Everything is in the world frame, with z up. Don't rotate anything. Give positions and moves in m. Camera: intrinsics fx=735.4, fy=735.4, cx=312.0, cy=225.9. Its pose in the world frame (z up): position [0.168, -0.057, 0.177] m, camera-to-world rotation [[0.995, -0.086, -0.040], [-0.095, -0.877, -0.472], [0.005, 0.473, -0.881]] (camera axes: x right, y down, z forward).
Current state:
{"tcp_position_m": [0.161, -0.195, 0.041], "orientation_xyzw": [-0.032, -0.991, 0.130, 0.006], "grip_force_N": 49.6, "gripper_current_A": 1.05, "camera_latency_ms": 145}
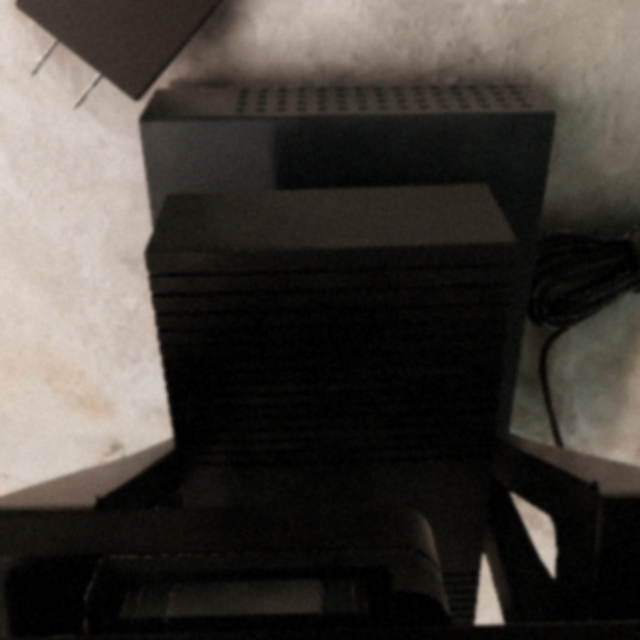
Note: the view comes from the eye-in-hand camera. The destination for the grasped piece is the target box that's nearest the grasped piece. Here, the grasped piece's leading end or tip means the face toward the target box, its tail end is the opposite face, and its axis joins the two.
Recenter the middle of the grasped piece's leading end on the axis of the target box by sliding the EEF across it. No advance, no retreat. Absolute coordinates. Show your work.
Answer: Now at [0.161, -0.195, 0.041]
Move by [0.004, -0.003, 0.000]
x: 0.161 + 0.004 = 0.165
y: -0.195 - 0.003 = -0.198
z: 0.041 + 0.000 = 0.041
=> [0.165, -0.198, 0.041]

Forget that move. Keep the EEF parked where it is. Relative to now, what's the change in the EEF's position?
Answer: [0.000, 0.000, 0.000]
